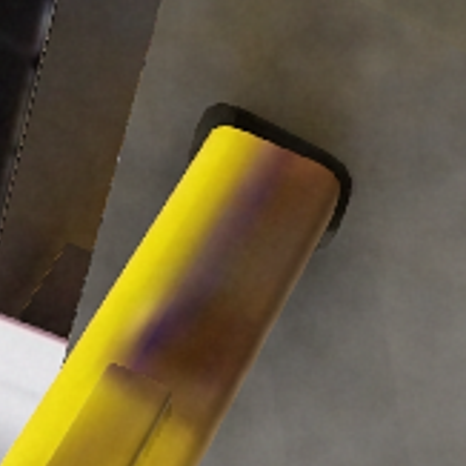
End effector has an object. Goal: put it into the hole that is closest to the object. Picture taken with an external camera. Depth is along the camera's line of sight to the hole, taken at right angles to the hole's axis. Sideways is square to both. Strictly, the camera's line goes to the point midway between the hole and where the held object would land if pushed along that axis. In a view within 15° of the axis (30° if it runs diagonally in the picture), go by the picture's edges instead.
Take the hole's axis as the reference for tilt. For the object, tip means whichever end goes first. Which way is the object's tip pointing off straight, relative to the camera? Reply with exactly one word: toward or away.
toward
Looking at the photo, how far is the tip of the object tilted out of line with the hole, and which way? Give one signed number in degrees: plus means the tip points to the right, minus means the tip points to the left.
-7.2°
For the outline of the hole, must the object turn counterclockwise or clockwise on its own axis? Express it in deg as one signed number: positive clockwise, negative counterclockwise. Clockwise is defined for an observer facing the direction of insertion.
0.6
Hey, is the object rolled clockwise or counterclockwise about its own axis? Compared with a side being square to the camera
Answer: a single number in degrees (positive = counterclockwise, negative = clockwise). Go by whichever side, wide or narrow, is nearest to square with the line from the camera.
9.9
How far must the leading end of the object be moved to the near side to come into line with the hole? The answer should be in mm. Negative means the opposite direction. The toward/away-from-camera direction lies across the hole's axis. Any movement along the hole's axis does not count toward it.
-3.8
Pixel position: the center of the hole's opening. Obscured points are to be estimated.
[267, 177]
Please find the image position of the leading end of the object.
[276, 166]
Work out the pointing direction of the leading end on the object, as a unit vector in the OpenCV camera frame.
[0.36, -0.68, 0.64]
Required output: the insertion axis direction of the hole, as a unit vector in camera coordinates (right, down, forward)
[0.41, -0.55, 0.73]
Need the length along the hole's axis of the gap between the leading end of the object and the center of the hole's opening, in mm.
2.6 mm
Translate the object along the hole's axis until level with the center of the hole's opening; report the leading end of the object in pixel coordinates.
[287, 154]
